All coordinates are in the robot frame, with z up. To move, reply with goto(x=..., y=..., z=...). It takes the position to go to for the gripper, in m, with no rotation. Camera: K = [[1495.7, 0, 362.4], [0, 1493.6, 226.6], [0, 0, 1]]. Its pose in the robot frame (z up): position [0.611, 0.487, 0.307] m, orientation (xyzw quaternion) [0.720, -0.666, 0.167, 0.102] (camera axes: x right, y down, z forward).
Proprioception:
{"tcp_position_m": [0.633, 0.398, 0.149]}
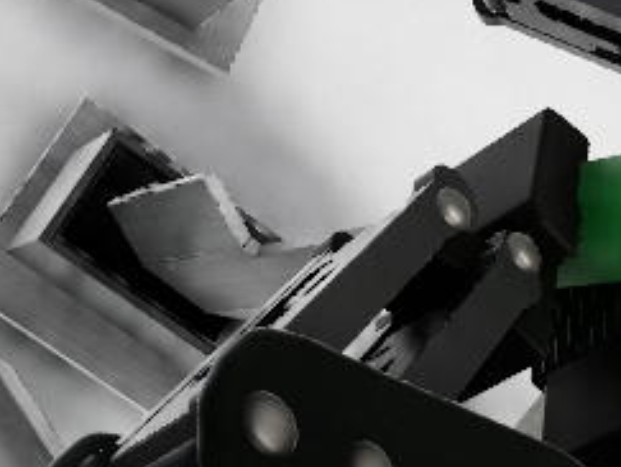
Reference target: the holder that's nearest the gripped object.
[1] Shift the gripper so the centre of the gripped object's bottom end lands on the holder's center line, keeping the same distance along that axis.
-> goto(x=0.633, y=0.398, z=0.149)
